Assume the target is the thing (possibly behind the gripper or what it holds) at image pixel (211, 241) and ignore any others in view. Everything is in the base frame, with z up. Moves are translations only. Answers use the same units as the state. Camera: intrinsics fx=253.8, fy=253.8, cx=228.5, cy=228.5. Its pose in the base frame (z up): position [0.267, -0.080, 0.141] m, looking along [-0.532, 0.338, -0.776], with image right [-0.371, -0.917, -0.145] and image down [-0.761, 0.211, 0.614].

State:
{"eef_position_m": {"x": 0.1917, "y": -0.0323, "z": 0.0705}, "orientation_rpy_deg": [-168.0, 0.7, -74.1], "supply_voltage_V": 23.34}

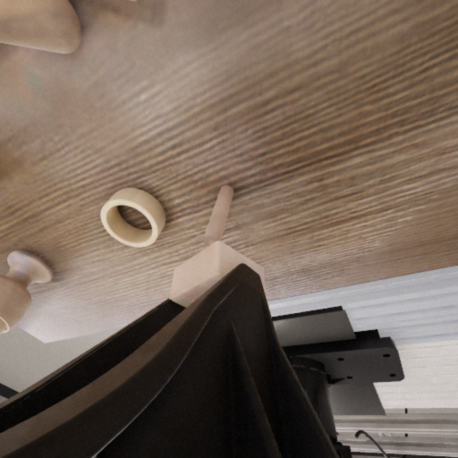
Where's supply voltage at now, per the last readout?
23.34 V

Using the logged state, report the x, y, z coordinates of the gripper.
{"x": 0.1917, "y": -0.0323, "z": 0.0705}
